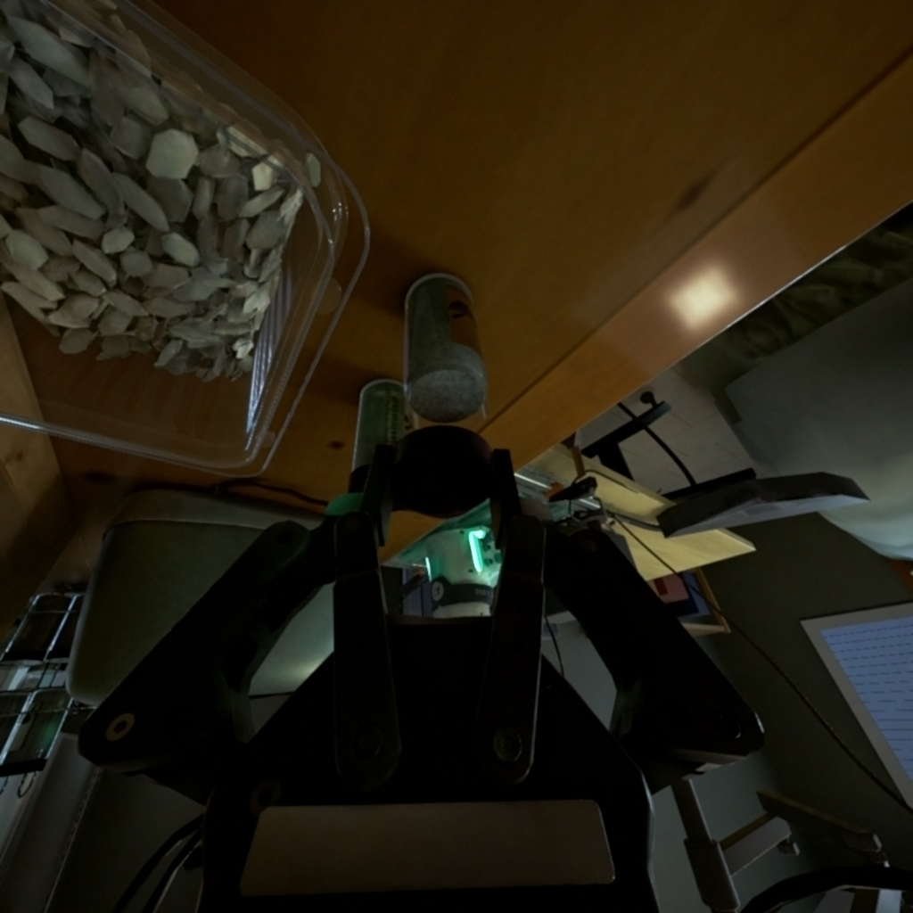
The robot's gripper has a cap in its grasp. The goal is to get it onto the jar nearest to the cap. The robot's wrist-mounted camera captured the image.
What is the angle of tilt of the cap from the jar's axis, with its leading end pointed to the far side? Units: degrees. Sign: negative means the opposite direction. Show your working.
Leading end at (441, 462)
10 mm back along its center line: (442, 480)
If it were straight, that would be at (442, 482)
The difference has a component of 1.2 px to the near side
At about 1.26 px/mm, that's 1.2 / 1.26 = 1.0 mm
Its back end leans asin(1.0 / 10) = 6° that way, so its leading end points to the far side
Answer: 6

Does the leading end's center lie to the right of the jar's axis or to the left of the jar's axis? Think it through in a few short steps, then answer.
Leading end at (441, 462), jar at (446, 399)
Gap along the axis ≈ 37.1 mm
Pushed straight on, it lands at (437, 399)
Its miss has a component of 8.8 px left
Scale that way ≈ 2.05 px/mm
Offset = 8.8 / 2.05 = 4.3 mm
Answer: Left

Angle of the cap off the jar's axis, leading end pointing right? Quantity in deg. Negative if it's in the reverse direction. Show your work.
Leading end at (441, 462)
10 mm back along its center line: (442, 480)
If it were straight, that would be at (442, 482)
The difference has a component of 0.2 px left
At about 2.44 px/mm, that's 0.2 / 2.44 = 0.1 mm
Its back end leans asin(0.1 / 10) = 1° that way, so its leading end points right
Answer: 1

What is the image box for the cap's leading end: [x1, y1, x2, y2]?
[388, 424, 493, 492]

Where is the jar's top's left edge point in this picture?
(408, 401)

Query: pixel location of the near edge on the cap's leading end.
(438, 424)

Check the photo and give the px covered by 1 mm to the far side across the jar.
1.4
